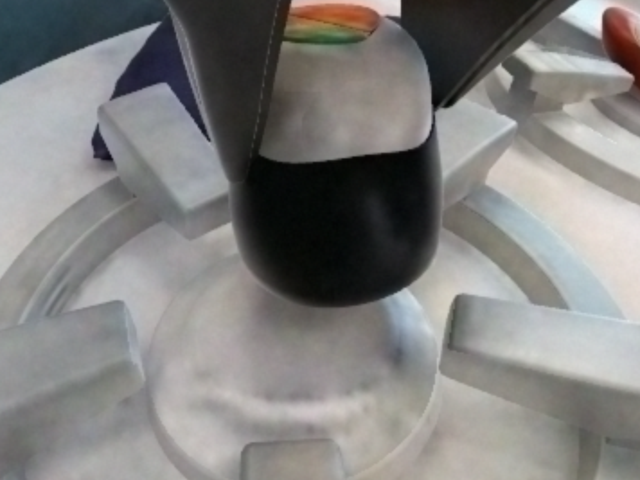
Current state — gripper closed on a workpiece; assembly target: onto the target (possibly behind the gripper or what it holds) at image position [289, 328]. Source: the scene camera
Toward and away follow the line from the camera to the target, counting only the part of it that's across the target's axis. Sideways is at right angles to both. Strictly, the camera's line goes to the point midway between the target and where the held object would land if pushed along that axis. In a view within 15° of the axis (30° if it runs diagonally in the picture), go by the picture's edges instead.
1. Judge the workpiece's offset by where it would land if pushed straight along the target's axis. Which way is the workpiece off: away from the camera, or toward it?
away
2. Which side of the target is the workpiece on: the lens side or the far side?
the far side
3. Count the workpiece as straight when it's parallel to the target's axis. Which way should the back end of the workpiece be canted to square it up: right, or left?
It should be canted right.
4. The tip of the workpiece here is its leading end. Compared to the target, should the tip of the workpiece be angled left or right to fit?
Left.
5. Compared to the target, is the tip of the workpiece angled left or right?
Right.
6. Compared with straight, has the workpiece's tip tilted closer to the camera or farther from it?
Closer to the camera.
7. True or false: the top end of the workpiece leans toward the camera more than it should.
False
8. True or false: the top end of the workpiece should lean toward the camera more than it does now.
True
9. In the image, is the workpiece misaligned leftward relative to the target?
No
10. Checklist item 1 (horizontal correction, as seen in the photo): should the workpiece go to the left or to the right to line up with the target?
Left
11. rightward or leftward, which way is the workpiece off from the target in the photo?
rightward
